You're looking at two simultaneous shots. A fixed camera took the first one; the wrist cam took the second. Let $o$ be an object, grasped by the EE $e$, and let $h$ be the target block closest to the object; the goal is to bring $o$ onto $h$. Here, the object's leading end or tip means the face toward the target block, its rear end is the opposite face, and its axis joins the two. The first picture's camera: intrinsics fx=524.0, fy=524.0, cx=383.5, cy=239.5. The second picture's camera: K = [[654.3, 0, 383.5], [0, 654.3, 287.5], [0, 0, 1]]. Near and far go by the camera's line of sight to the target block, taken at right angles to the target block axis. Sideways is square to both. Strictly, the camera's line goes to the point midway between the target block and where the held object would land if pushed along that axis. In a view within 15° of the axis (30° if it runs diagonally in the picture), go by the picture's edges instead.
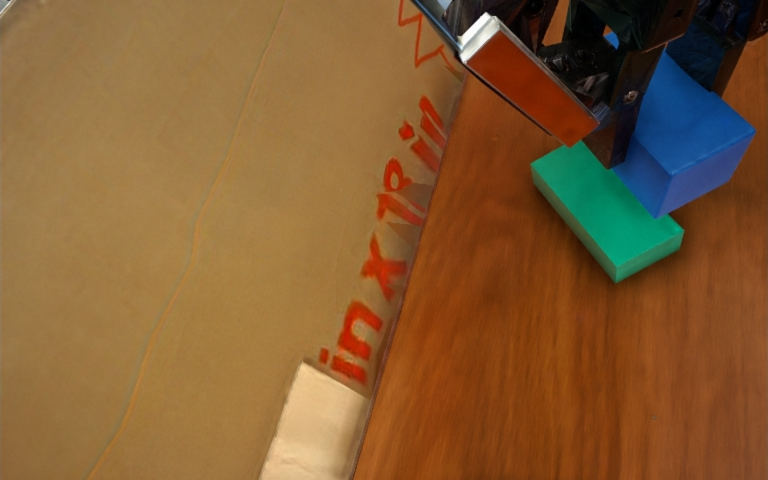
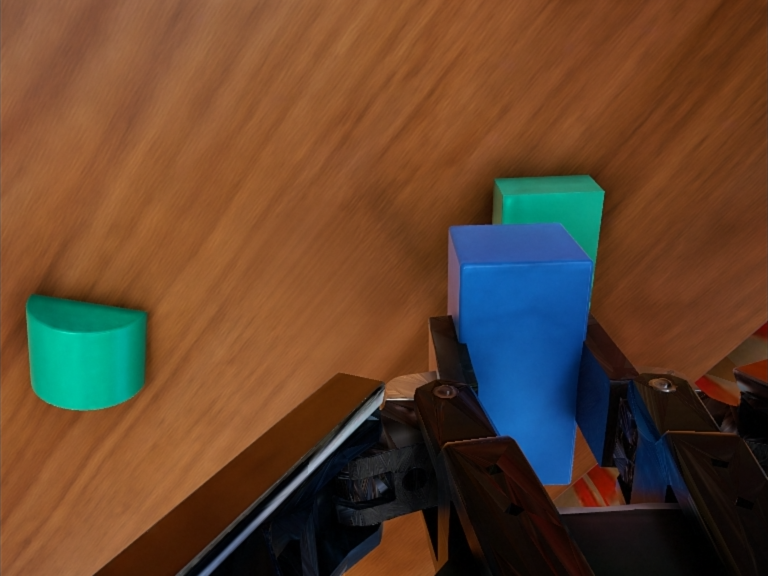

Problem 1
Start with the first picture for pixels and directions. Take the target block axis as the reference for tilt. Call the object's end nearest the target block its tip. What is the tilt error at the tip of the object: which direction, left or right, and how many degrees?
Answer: Left, 4°
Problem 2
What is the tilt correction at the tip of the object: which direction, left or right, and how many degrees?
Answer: Right, 4°
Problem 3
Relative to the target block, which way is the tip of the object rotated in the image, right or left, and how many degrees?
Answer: Left, 4 degrees
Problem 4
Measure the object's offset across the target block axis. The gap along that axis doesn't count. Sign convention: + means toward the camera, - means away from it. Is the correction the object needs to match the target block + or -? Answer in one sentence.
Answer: The correction is +.
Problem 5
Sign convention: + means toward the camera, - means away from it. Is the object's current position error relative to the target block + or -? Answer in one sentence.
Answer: The error is -.
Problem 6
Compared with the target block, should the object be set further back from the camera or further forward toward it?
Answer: Further forward
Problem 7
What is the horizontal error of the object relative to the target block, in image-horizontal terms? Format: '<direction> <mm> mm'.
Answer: right 12 mm
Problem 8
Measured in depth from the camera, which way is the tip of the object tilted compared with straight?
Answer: Away from the camera
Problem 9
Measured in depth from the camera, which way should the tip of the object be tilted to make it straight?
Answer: Toward the camera
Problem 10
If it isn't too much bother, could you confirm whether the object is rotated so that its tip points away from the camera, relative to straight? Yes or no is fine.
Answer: Yes
